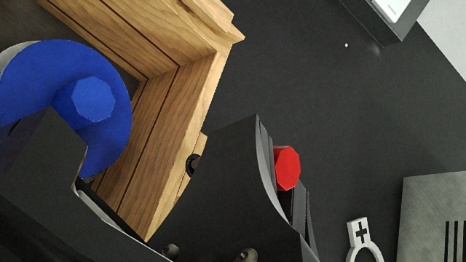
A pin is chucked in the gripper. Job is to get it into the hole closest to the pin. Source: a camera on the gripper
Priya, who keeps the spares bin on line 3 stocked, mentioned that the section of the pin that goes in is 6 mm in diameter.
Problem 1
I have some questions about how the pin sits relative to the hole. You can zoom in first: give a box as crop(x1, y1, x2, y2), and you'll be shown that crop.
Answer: crop(130, 120, 230, 220)
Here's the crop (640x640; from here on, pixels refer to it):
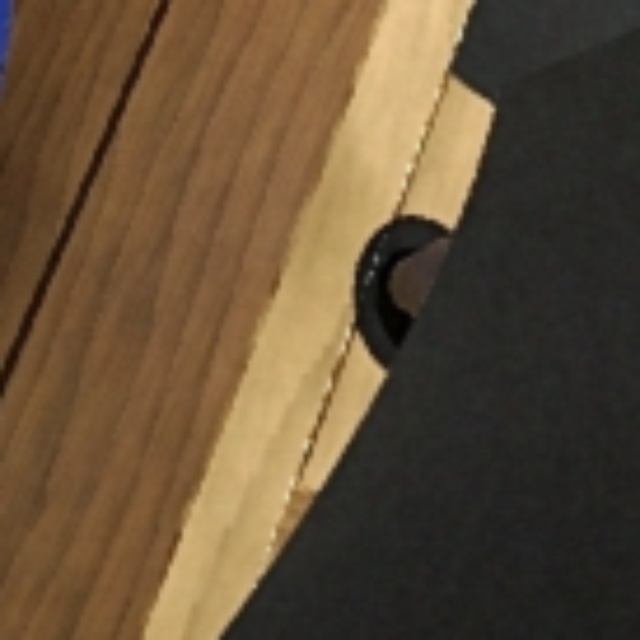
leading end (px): (404, 283)
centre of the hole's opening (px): (420, 301)
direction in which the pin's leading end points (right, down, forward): [-0.75, 0.01, 0.67]
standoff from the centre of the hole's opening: 3 mm
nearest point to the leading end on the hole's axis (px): (455, 295)
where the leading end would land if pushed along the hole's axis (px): (368, 290)
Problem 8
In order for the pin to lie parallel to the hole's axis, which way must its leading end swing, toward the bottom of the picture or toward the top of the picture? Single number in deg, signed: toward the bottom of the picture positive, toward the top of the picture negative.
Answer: 9
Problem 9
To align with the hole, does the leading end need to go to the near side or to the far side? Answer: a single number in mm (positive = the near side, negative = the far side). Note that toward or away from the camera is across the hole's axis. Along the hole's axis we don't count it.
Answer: -4
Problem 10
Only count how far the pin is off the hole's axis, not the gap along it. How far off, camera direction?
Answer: 4 mm too close to the camera.
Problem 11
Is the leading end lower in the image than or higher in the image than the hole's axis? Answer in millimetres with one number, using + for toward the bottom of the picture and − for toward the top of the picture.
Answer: -1
